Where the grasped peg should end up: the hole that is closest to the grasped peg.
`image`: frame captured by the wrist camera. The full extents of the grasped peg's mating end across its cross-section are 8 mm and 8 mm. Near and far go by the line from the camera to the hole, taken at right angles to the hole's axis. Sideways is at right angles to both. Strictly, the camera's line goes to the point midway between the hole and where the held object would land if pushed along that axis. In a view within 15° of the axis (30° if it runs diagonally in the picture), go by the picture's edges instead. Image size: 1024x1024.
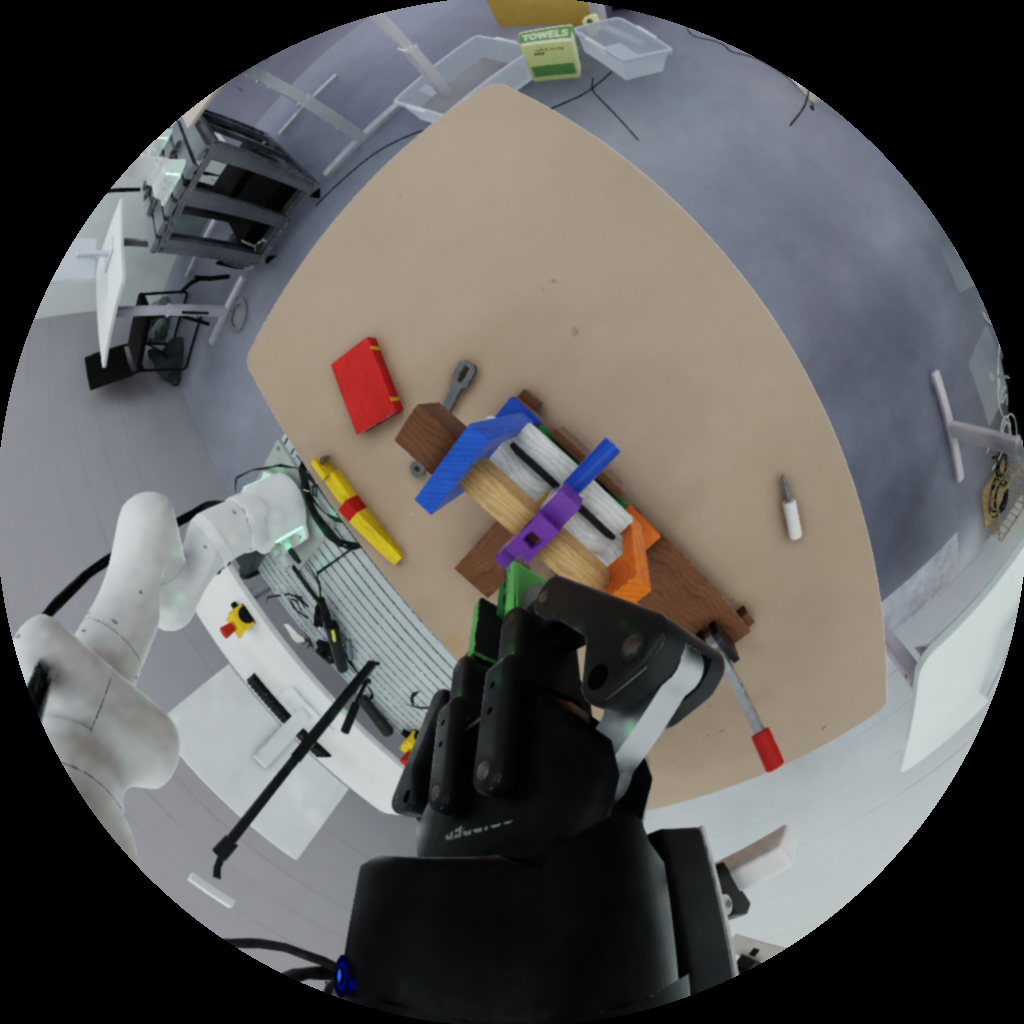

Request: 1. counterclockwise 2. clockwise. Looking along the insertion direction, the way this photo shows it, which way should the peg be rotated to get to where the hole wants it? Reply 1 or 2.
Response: 1
